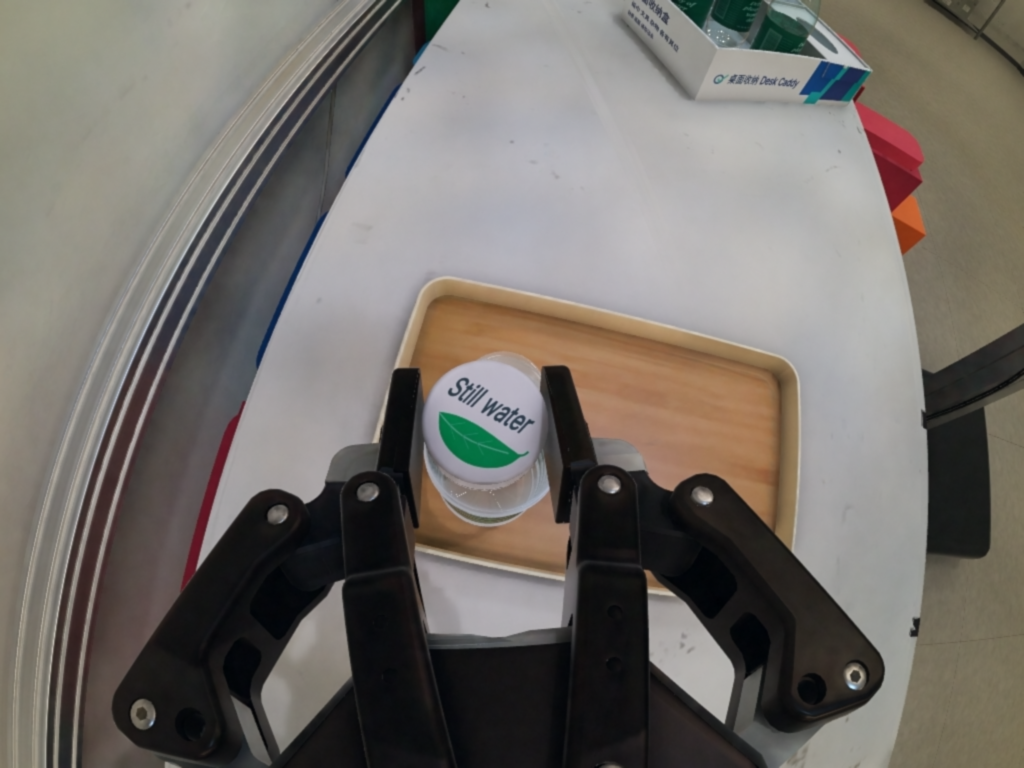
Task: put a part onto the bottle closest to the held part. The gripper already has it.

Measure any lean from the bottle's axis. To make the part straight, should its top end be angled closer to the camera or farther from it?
It should be angled farther from the camera.
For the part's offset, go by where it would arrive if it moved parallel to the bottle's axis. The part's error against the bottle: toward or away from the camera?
Toward
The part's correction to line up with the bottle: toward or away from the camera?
Away
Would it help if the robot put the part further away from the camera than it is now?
Yes
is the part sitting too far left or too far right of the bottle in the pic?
too far left
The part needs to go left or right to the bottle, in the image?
Right
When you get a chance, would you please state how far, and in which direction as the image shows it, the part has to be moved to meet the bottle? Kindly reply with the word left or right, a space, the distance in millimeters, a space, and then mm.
right 3.9 mm
